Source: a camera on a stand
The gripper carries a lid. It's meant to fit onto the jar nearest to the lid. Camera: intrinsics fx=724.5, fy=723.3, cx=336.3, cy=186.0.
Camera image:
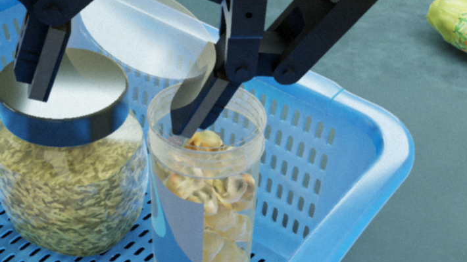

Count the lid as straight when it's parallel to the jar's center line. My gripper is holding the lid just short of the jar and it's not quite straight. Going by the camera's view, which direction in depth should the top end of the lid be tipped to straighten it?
Away from the camera
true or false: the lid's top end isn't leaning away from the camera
true
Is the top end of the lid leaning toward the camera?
Yes
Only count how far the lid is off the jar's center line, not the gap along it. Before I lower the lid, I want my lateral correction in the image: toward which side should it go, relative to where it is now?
The right.
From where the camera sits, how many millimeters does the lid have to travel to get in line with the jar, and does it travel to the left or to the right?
29.6 mm, to the right
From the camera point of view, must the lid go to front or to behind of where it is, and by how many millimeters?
To behind, 25.5 mm
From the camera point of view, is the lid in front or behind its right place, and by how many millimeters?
In front, 25.5 mm
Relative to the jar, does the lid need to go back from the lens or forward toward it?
Back from the lens, 25.5 mm.
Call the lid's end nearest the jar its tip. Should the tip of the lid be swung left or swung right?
It should be swung right.
